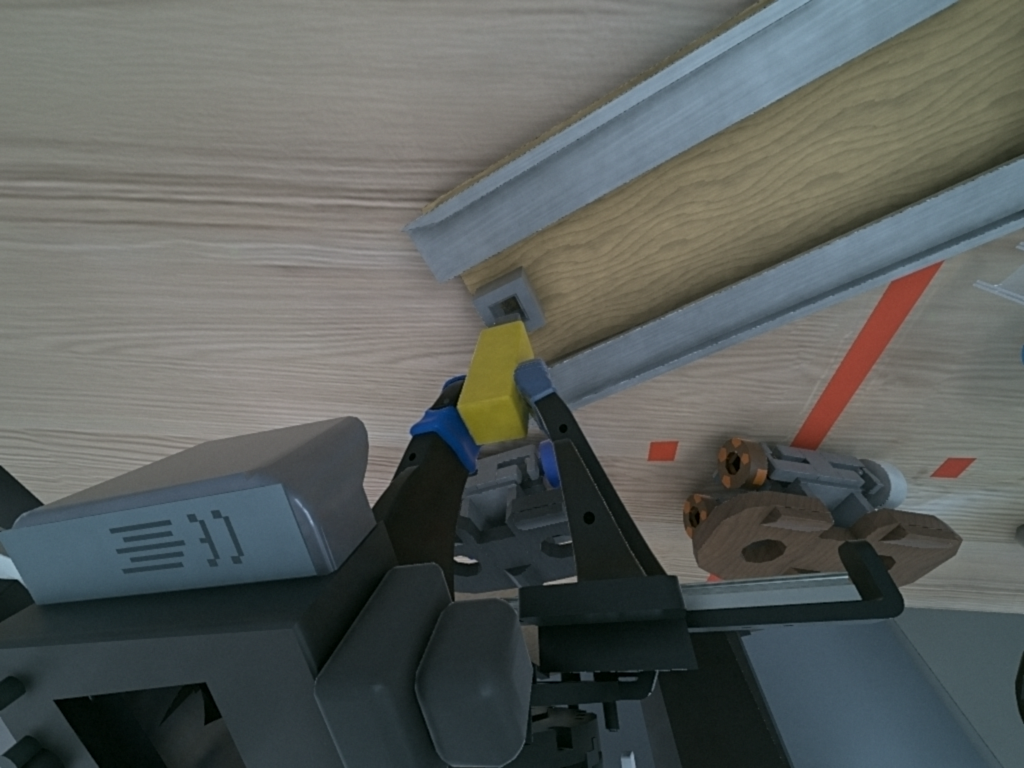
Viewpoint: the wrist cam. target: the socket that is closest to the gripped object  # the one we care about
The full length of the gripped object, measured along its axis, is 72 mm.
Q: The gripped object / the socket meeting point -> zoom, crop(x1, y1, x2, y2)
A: crop(440, 270, 560, 390)
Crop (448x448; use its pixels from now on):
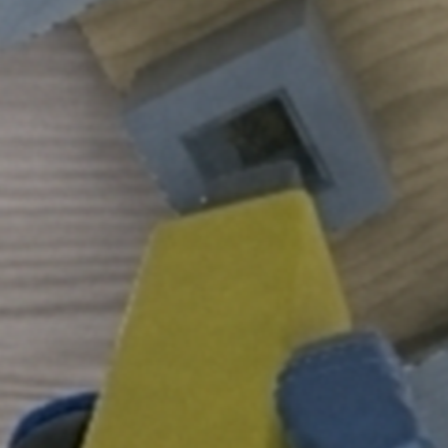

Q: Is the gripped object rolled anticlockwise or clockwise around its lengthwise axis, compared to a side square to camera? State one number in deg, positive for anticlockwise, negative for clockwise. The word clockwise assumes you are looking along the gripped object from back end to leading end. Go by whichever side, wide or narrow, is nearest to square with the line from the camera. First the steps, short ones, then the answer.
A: Across its leading end, its midline runs from [228, 209] to [305, 190]
Square to the camera, that would run from [226, 192] to [306, 208]
So it's rolled about 28° anticlockwise
Final answer: 28

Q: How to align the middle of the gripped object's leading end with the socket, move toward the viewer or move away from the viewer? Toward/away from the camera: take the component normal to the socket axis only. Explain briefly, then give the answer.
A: Leading end at [266, 200], socket at [257, 162]
Gap along the axis ≈ 6.5 mm
Pushed straight in, it lands at [269, 180]
Its miss has a component of 16.5 px away from the viewer
Scale that way ≈ 6.83 px/mm
Offset = 16.5 / 6.83 = 2.4 mm
Final answer: Toward

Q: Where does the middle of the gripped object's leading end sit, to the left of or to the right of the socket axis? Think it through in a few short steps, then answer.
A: Leading end at [266, 200], socket at [257, 162]
Gap along the axis ≈ 6.5 mm
Pushed straight in, it lands at [269, 180]
Its miss has a component of 13.7 px to the right
Scale that way ≈ 7.36 px/mm
Offset = 13.7 / 7.36 = 1.9 mm
Final answer: Right

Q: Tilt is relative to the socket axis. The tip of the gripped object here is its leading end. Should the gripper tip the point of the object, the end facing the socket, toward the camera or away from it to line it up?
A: Away from it

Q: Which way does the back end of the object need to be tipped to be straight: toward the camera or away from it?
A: The back end needs to be tipped toward the camera.

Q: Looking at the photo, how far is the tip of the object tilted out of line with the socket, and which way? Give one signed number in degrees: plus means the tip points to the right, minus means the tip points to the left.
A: 2°

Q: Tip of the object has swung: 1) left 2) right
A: 2

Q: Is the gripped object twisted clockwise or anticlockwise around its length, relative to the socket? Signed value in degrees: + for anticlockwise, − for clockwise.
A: -10

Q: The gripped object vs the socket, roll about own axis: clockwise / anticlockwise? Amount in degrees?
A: 10 degrees clockwise

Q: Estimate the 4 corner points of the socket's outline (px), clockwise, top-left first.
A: [182, 138], [281, 90], [332, 185], [235, 229]

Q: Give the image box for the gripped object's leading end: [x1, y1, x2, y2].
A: [215, 154, 317, 244]

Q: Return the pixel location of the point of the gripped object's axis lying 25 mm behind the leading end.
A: [247, 300]

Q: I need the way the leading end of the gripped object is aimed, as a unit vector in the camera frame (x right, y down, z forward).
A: [0.09, -0.60, 0.79]

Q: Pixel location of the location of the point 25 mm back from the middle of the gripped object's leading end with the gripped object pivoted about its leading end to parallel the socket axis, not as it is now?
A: [255, 291]

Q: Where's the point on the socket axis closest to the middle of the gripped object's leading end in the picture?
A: [254, 181]

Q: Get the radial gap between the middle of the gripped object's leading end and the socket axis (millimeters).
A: 3.0

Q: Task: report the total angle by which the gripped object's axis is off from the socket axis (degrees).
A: 4
